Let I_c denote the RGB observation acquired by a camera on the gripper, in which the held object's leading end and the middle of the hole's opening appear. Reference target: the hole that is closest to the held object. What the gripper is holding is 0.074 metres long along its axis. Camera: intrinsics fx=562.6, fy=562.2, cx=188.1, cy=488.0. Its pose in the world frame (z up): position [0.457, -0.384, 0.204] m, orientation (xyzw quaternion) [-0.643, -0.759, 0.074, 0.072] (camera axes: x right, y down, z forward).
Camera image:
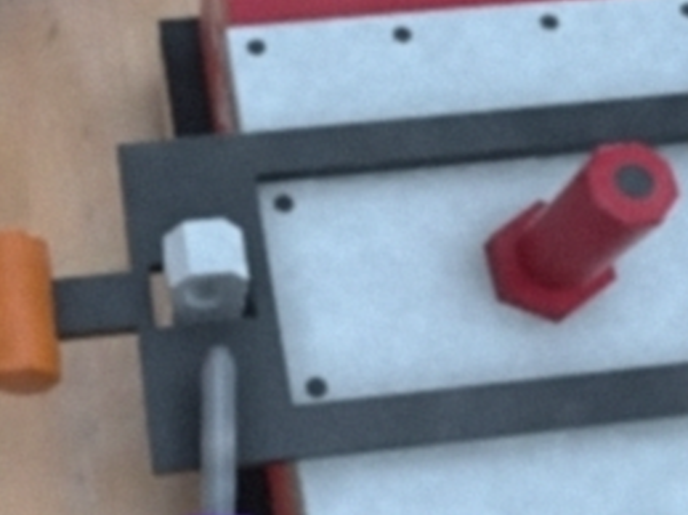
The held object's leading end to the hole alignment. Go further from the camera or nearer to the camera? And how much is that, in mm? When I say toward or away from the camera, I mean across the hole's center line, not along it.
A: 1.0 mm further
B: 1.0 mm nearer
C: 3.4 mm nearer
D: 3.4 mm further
D

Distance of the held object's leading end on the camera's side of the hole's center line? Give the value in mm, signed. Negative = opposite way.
+3.4

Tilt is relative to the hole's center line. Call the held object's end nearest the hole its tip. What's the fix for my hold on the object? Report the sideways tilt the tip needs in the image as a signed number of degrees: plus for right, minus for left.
-8°

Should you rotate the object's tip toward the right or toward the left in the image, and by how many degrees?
Toward the left, 8°

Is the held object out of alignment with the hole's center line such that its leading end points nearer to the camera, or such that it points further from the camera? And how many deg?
3° nearer

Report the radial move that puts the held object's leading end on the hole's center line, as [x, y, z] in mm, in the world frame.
[0.0, -0.2, -3.4]

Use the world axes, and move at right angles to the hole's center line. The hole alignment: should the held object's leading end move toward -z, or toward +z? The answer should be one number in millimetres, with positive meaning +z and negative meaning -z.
-3.4
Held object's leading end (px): (219, 347)
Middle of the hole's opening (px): (208, 295)
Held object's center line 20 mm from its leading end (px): (218, 446)
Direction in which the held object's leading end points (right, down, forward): [0.01, -0.99, 0.13]
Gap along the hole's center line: 13.6 mm
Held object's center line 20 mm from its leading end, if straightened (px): (232, 444)
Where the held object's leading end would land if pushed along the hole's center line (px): (210, 286)
